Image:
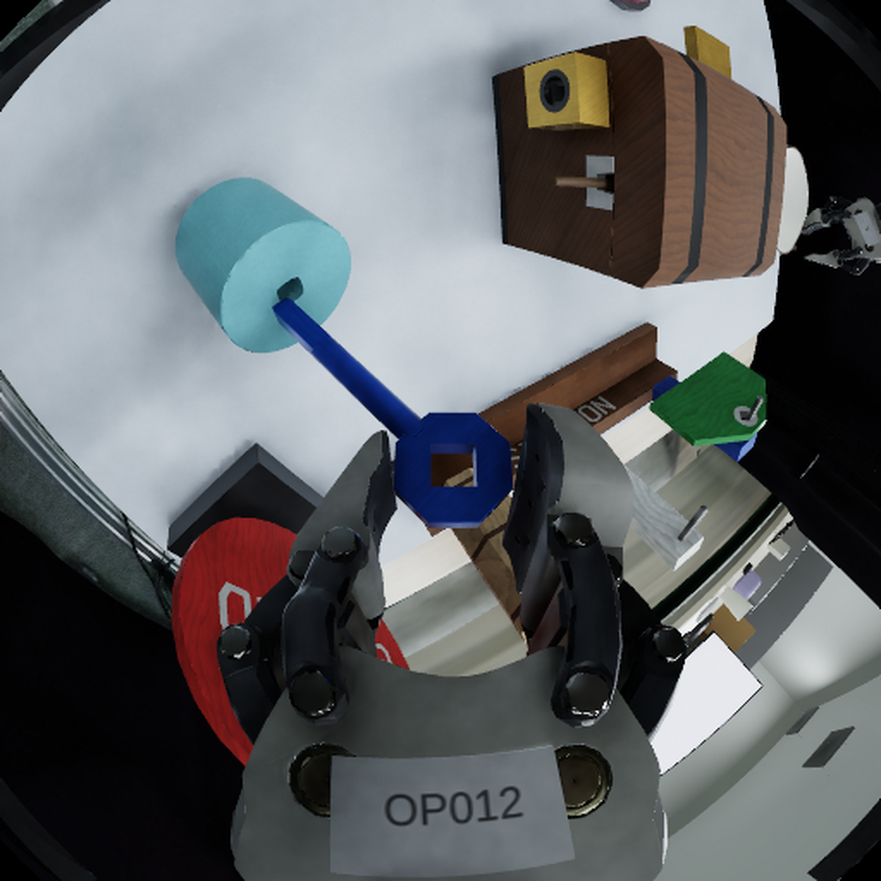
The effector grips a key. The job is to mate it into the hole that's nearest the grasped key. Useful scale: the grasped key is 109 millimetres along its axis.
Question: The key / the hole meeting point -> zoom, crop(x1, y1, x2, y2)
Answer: crop(190, 220, 370, 400)
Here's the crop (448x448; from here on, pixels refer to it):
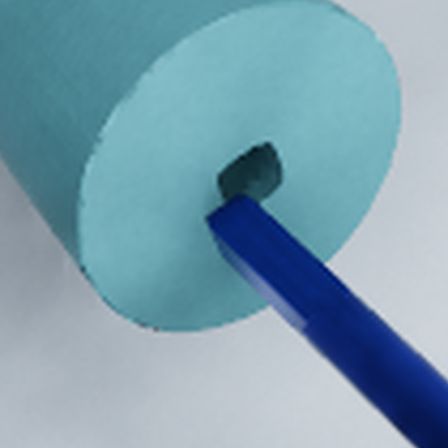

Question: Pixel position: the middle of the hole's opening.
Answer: [251, 178]

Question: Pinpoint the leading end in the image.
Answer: [225, 217]

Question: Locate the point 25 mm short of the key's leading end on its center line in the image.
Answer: [314, 302]

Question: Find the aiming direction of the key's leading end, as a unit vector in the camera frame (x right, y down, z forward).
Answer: [-0.71, -0.65, 0.26]

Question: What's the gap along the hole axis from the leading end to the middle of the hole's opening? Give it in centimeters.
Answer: 0.25 cm

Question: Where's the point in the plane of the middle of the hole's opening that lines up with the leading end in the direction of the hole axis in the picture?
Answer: [218, 209]

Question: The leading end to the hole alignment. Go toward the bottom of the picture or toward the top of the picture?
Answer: Up

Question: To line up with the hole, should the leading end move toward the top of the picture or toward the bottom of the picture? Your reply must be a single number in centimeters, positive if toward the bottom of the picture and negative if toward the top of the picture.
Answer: -0.71

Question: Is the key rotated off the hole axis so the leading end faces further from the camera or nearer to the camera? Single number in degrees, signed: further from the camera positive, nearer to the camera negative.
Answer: -1

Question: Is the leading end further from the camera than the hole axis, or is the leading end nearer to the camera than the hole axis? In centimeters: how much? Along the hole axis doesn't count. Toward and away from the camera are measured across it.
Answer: 0.04 cm nearer
